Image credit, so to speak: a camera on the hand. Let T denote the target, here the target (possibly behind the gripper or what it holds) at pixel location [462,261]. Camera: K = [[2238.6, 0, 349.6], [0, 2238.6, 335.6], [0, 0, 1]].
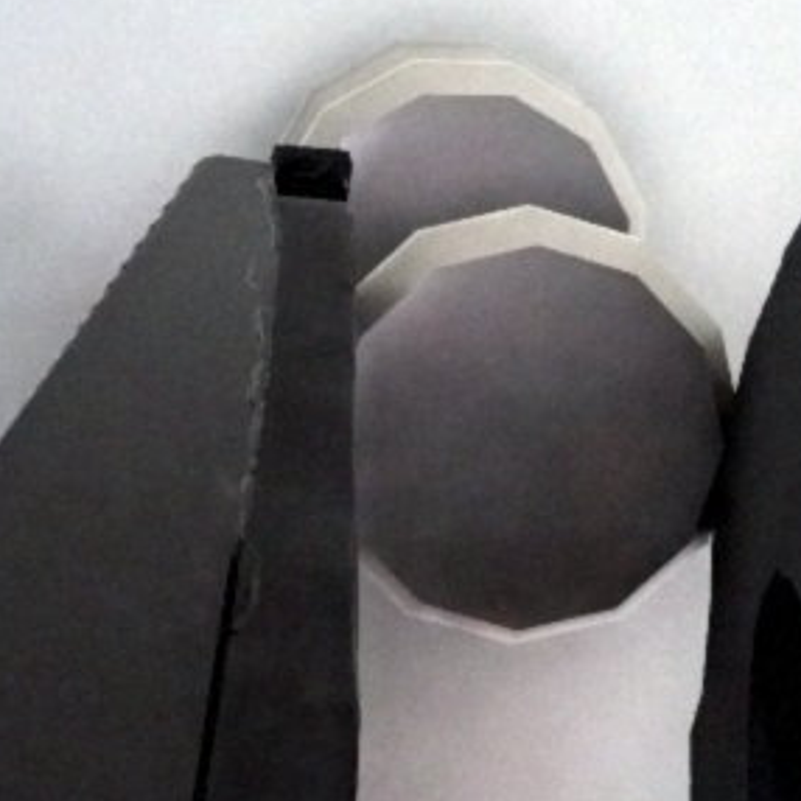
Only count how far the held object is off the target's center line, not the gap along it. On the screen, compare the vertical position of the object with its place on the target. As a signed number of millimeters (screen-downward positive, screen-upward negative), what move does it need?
-4.0 mm

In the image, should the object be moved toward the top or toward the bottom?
Top

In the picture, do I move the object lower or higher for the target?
Move it higher in the picture.

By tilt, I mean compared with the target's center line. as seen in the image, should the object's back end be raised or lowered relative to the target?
it should be lowered.

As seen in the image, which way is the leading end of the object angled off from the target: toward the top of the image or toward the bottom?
bottom

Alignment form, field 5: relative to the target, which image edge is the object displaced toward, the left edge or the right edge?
Right edge

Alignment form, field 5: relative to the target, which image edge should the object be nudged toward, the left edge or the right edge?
Left edge

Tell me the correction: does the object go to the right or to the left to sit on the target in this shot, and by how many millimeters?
To the left, 1.2 millimeters
